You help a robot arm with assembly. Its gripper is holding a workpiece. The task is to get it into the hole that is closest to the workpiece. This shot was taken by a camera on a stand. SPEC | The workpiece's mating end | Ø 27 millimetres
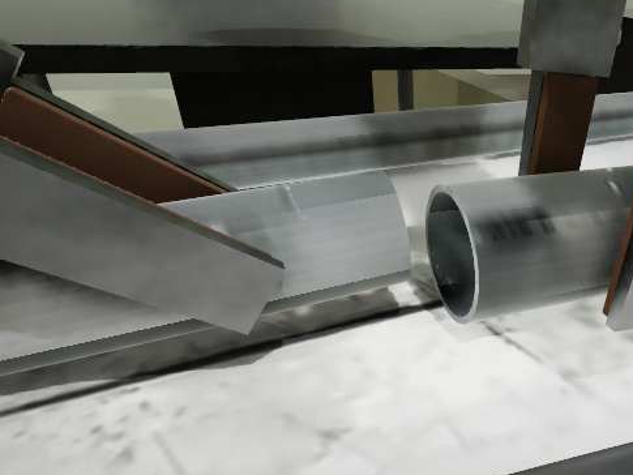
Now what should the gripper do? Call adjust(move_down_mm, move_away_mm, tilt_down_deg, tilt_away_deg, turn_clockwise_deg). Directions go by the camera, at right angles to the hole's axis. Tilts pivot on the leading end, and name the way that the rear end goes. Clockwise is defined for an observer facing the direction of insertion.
adjust(8.8, -10.3, -2, -2, 0)
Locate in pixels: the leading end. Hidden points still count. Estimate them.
(392, 227)
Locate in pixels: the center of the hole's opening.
(451, 256)
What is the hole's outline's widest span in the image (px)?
126 px
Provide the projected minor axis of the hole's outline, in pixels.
43 px
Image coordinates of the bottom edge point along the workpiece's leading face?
(405, 282)
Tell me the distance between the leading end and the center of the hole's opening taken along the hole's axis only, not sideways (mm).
9.9 mm
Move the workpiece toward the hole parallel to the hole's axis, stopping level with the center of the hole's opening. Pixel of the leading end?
(431, 221)
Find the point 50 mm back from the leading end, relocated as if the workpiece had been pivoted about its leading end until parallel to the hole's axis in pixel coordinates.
(160, 261)
